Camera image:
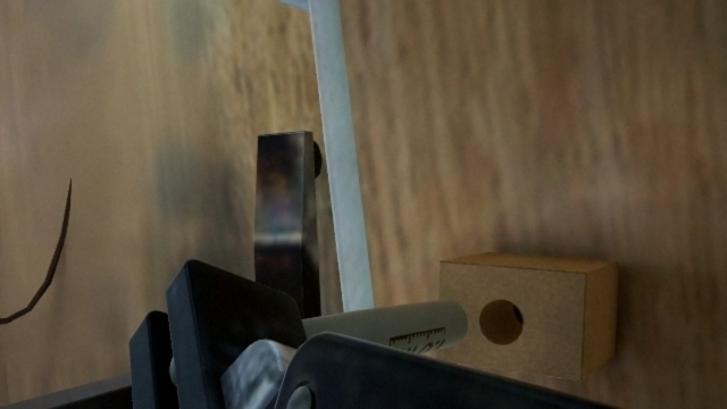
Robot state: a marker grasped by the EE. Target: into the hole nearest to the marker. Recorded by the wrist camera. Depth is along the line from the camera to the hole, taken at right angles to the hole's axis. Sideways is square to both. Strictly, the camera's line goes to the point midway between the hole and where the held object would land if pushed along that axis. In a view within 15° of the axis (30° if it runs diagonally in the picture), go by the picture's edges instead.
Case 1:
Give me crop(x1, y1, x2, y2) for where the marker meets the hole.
crop(340, 199, 550, 409)
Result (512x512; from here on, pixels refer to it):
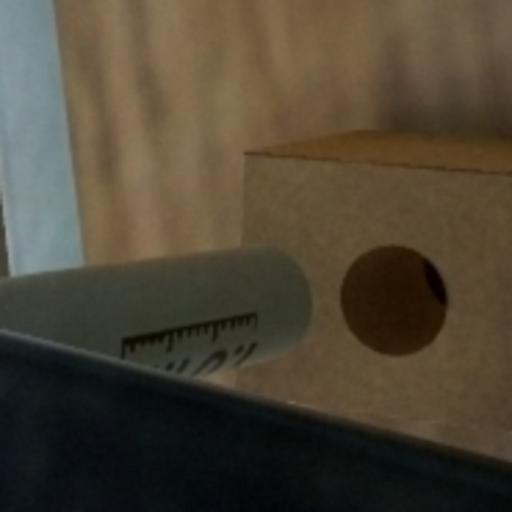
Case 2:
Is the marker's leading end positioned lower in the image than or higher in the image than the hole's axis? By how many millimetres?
5 mm higher
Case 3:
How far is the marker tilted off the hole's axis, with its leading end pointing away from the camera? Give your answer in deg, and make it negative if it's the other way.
-4
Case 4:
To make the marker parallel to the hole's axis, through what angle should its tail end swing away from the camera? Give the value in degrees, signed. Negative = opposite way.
-4
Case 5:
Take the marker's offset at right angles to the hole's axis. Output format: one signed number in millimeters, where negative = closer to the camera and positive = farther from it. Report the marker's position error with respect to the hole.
2
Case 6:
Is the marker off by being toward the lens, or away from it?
Away from the lens, 2 mm.
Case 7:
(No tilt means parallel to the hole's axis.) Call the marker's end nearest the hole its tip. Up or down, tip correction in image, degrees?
Up 4°
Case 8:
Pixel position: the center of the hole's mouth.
(393, 300)
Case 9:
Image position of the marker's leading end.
(260, 301)
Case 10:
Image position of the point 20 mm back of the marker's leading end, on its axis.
(159, 320)
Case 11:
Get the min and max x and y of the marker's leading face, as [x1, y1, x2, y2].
[210, 244, 313, 359]
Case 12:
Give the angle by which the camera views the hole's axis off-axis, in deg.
20
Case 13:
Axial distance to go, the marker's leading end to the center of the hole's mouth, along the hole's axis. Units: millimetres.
30 mm
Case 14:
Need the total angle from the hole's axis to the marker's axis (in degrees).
6
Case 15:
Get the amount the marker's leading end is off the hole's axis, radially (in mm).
5
